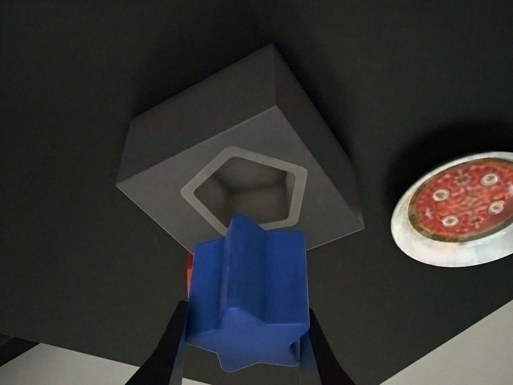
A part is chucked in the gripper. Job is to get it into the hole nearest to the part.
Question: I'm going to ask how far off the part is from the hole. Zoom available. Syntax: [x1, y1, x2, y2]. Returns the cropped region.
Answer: [110, 85, 410, 385]
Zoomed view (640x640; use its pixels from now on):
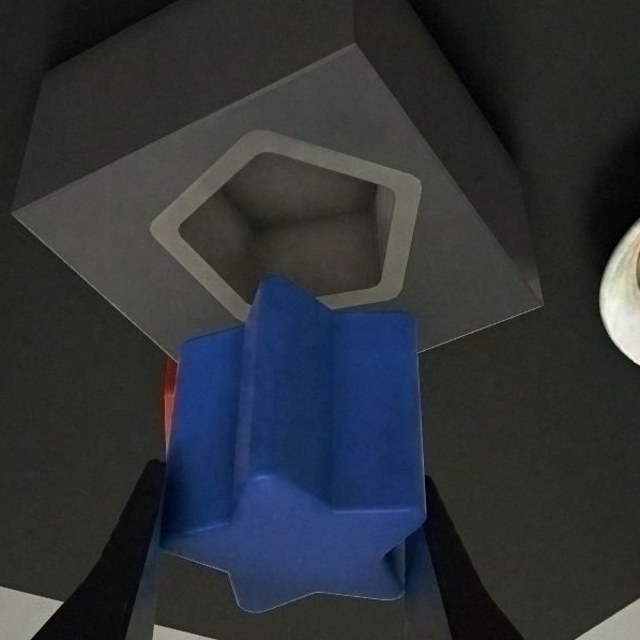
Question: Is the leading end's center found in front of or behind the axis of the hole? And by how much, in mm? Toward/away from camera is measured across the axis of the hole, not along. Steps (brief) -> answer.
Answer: Leading end at (304, 353), hole at (293, 235)
Gap along the axis ≈ 30.0 mm
Pushed straight in, it lands at (303, 235)
Its miss has a component of 0.0 px away from the viewer
Scale that way ≈ 3.52 px/mm
Offset = 0.0 / 3.52 = 0.0 mm
Answer: 0.0 mm
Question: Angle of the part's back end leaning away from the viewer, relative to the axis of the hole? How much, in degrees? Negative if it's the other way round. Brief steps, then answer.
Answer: Leading end at (304, 353)
30 mm back along its center line: (299, 498)
If it were straight, that would be at (305, 497)
The difference has a component of 0.8 px away from the viewer
At about 3.33 px/mm, that's 0.8 / 3.33 = 0.2 mm
Its back end leans asin(0.2 / 30) = 0° that way
Answer: 0
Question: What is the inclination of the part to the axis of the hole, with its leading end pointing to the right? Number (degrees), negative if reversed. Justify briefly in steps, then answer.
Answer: Leading end at (304, 353)
30 mm back along its center line: (299, 498)
If it were straight, that would be at (305, 497)
The difference has a component of 5.4 px to the left
At about 6.13 px/mm, that's 5.4 / 6.13 = 0.9 mm
Its back end leans asin(0.9 / 30) = 2° that way, so its leading end points to the right
Answer: 2
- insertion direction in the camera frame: [-0.01, -0.71, 0.70]
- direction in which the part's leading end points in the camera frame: [0.02, -0.71, 0.70]
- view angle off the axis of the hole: 46°
